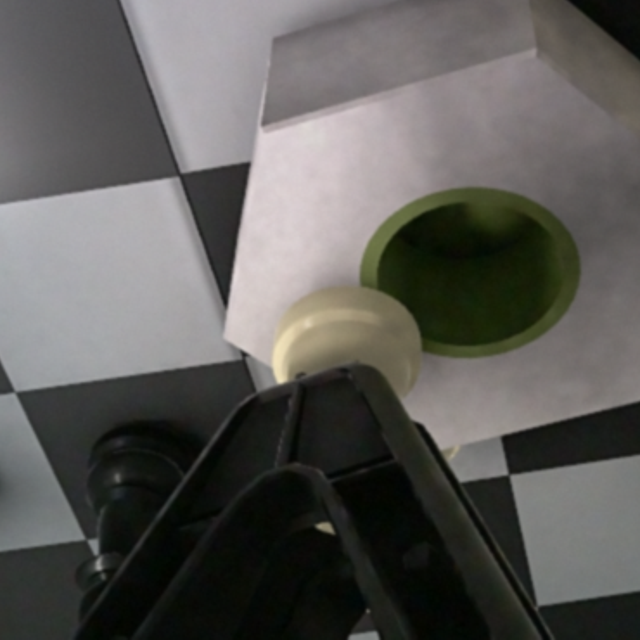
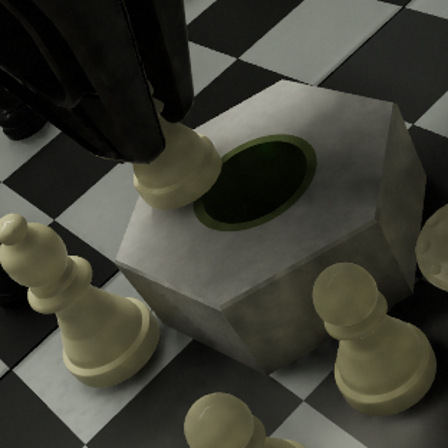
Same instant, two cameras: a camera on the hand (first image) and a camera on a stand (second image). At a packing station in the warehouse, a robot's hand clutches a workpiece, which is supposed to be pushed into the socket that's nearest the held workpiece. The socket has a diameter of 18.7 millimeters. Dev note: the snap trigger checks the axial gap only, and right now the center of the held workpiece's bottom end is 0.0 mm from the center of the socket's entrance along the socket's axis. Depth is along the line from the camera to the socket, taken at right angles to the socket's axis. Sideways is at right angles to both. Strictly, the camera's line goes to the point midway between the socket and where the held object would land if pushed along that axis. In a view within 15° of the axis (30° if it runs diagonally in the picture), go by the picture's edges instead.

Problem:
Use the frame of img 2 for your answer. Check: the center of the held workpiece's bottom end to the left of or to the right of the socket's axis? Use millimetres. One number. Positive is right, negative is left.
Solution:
-9.9

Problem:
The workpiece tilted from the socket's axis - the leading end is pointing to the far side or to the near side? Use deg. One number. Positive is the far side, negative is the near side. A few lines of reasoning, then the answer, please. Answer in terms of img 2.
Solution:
Leading end at (182, 179)
10 mm back along its center line: (154, 135)
If it were straight, that would be at (154, 135)
The difference has a component of 0.1 px to the far side
At about 3.22 px/mm, that's 0.1 / 3.22 = 0.0 mm
Its tail end leans asin(0.0 / 10) = 0° that way
=> 0

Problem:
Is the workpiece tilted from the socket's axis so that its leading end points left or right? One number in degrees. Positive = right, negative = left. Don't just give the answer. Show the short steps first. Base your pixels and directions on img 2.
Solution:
Leading end at (182, 179)
10 mm back along its center line: (154, 135)
If it were straight, that would be at (154, 135)
The difference has a component of 0.3 px right
At about 6.1 px/mm, that's 0.3 / 6.1 = 0.0 mm
Its tail end leans asin(0.0 / 10) = 0° that way
=> 0

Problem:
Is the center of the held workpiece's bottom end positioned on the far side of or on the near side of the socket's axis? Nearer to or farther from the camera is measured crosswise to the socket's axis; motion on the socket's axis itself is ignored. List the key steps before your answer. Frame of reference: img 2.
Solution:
Img 2: leading end at (182, 179), socket at (254, 181)
Img 1: leading end at (347, 340), socket at (470, 276)
Let g be the gap along the axis, d the offset away from img 2's camera, and s the offset to the right in img 2
s ≈ -9.9 mm
In img 2 it looks 6.4 mm out along the axis: 0.81 g + 0.59 d + 0.02 s = 6.4
In img 1 it looks -13.1 mm across the axis (right is positive): -0.98 d + 0.22 s = -13.1
Solving: g = 0.0 mm, d = 11.1 mm
=> Far side

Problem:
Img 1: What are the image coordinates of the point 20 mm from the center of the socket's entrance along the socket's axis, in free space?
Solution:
(481, 421)

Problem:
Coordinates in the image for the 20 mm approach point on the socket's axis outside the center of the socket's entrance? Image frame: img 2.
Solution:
(198, 86)

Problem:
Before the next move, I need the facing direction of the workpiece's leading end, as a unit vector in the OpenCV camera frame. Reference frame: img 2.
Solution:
[0.34, 0.62, 0.71]

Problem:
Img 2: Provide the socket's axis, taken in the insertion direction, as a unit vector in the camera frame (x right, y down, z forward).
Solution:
[0.35, 0.61, 0.71]

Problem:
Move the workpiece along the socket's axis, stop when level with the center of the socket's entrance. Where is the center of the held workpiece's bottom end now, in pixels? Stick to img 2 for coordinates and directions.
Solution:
(183, 179)

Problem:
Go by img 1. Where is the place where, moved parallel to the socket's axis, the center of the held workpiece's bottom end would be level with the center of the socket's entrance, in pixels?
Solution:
(347, 339)
